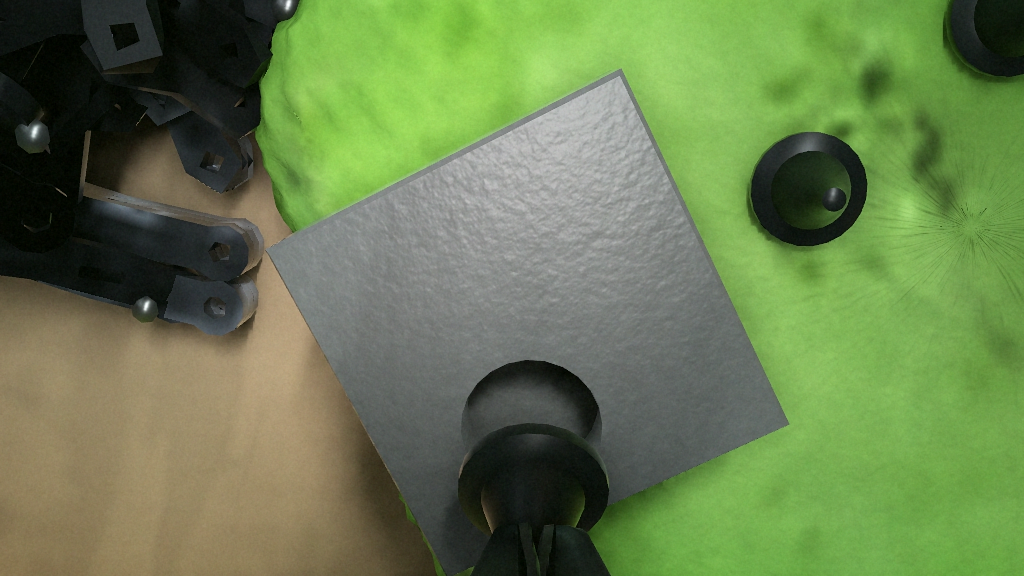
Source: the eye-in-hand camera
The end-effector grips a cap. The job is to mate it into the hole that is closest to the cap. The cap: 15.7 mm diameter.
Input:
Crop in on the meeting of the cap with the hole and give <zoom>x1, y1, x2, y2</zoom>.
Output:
<zoom>390, 196, 770, 576</zoom>
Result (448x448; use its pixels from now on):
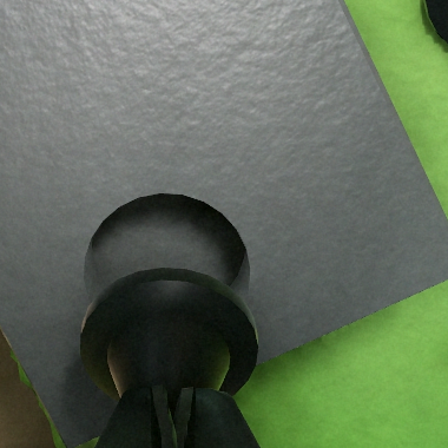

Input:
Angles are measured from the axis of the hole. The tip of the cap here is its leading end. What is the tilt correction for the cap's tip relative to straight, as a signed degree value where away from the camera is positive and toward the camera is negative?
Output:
+18.9°

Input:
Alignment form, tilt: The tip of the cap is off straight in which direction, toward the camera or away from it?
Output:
The tip is off straight by 18.9° toward the camera.

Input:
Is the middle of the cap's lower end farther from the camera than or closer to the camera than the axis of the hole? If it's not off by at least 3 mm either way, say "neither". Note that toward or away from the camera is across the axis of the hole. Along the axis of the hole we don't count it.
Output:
neither

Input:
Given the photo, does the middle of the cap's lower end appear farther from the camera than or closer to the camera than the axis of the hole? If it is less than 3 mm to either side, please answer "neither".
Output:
neither

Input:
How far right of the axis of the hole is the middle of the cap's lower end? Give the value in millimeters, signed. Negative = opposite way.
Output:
0.6
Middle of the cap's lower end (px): [169, 329]
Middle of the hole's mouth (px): [166, 273]
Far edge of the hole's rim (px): [162, 351]
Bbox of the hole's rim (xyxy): [83, 193, 250, 351]
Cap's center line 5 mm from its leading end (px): [168, 368]
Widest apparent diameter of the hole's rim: 167 px
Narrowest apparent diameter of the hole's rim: 158 px
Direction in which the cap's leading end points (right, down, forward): [0.04, -0.51, 0.86]

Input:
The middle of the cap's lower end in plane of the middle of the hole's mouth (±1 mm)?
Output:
No
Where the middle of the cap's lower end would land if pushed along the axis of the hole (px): [172, 267]
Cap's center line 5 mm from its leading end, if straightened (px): [168, 352]
